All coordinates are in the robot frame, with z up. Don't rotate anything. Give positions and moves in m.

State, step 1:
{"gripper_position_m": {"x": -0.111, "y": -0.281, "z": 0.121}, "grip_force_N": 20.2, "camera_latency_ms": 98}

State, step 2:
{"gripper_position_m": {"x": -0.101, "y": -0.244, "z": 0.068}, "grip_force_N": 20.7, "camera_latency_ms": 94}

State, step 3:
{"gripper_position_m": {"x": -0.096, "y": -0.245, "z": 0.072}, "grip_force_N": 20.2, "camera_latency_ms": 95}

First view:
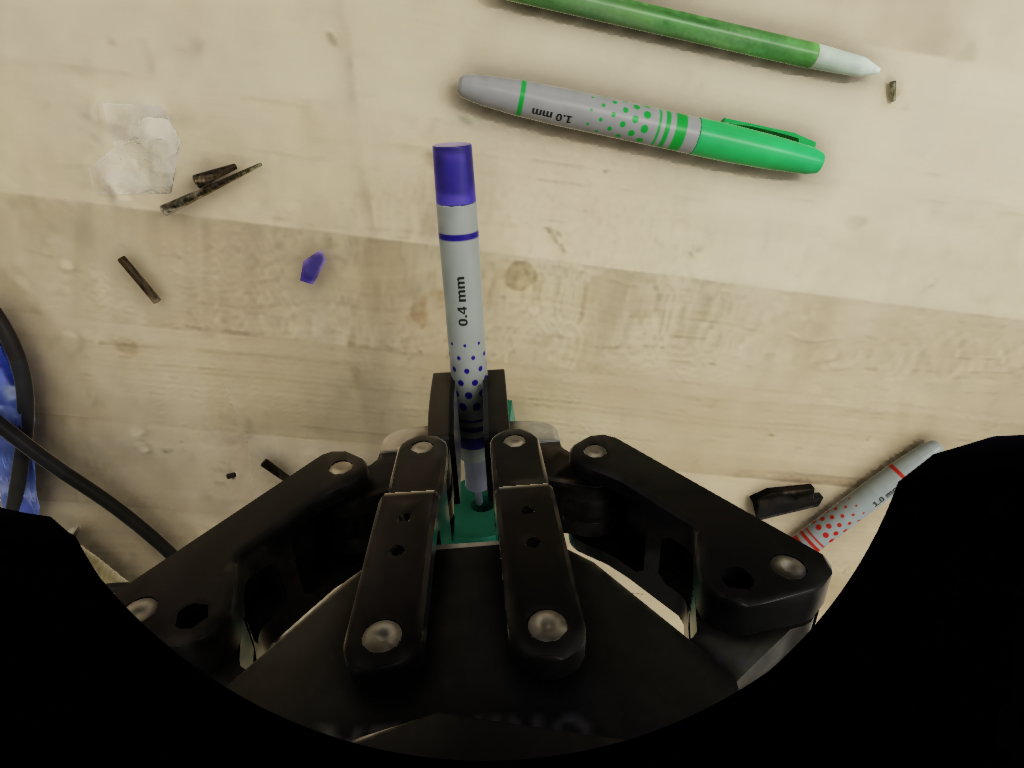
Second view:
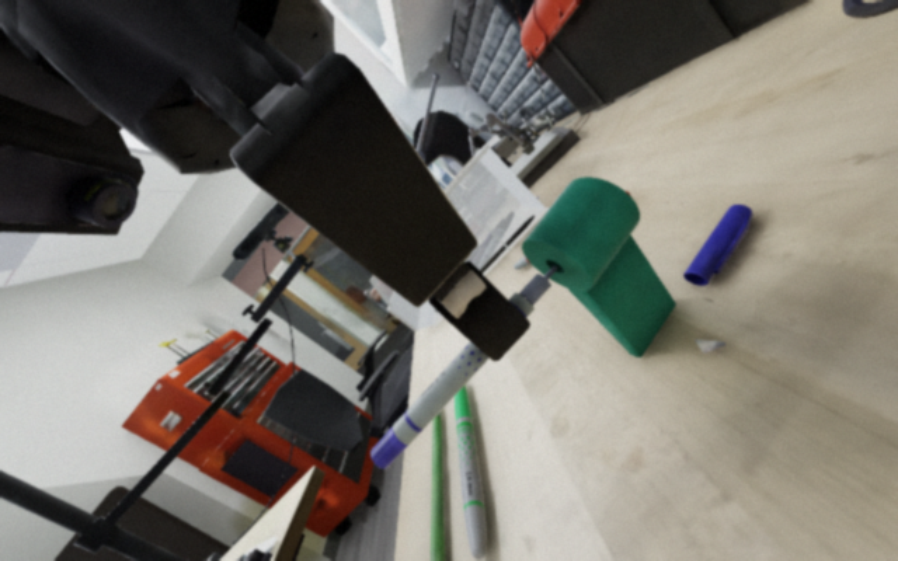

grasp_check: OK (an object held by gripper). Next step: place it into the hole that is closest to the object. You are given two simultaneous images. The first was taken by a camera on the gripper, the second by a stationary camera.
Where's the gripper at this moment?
{"x": -0.096, "y": -0.245, "z": 0.072}
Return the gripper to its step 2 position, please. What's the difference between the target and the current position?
{"x": -0.005, "y": 0.001, "z": -0.004}
